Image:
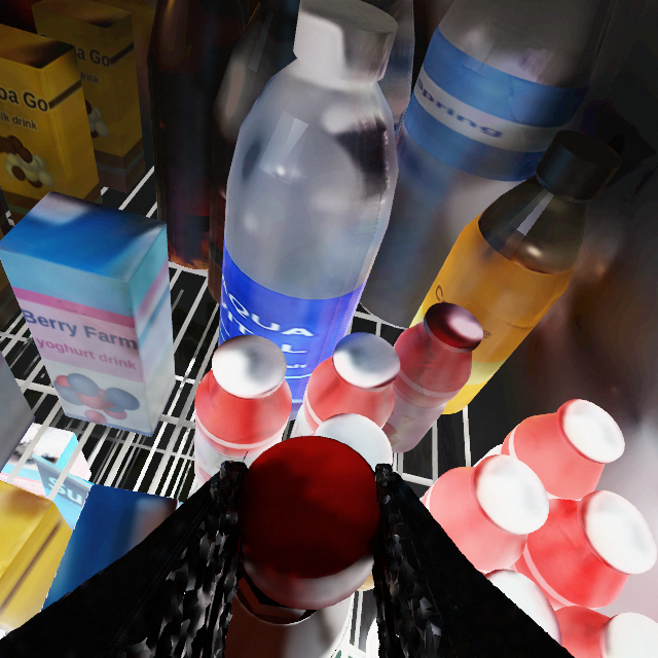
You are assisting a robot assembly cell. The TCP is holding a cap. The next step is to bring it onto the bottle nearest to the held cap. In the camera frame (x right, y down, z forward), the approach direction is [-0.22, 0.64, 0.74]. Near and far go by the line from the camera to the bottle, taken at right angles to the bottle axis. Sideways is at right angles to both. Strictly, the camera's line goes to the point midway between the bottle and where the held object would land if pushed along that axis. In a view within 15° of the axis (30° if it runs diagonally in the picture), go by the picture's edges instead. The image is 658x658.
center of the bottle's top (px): (290, 546)
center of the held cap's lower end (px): (310, 529)
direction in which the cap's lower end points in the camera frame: [-0.03, 0.71, 0.71]
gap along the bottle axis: 0.0052 m
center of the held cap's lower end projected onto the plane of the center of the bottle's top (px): (305, 536)

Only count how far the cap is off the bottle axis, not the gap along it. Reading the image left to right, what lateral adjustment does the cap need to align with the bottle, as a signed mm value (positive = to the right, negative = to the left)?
-1.8 mm

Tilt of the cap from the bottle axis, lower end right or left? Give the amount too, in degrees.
right, 11.6 deg

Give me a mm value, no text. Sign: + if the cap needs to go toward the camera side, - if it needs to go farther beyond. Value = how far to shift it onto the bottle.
3.6
